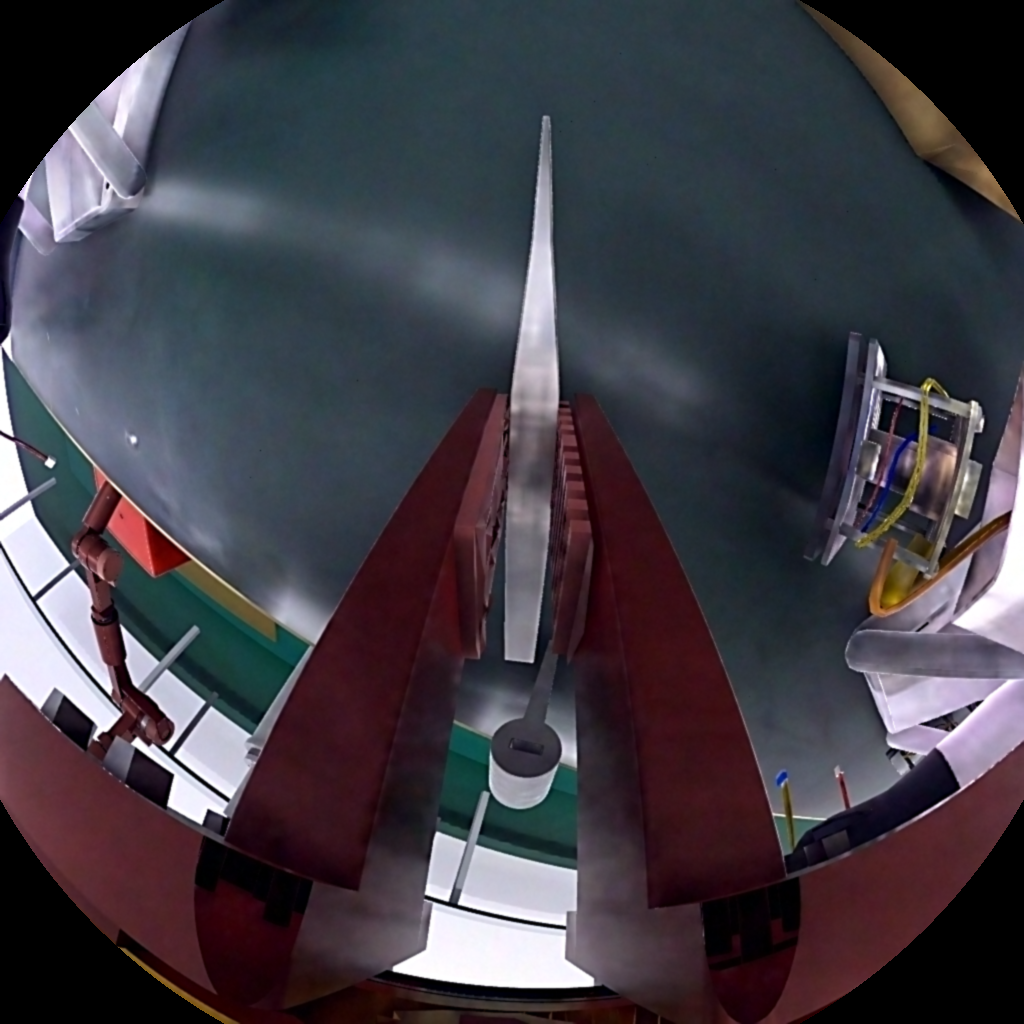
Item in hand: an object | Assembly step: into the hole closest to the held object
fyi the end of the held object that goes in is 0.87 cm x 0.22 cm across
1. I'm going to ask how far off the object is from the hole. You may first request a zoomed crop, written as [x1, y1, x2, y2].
[350, 580, 640, 870]
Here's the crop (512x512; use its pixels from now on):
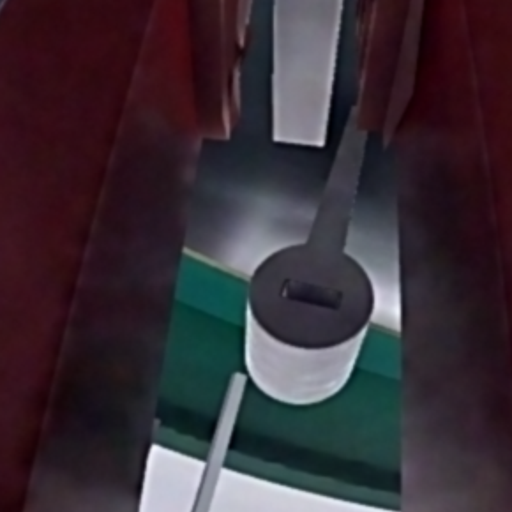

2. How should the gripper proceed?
Swing the object's back end 4.3° away from the camera, pivoting on its leading end. Roll it 7.7° clockwise, as seen from its back end. Move the object 5.9 mm right and 10.8 mm toward the camera. Then slide it straight in.
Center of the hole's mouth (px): x=311, y=294
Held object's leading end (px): x=299, y=138
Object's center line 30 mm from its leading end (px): x=309, y=9
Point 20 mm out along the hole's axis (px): x=321, y=242
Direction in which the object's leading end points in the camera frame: [-0.03, 0.83, 0.56]
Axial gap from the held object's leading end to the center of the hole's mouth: 34.1 mm
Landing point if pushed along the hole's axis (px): x=287, y=244
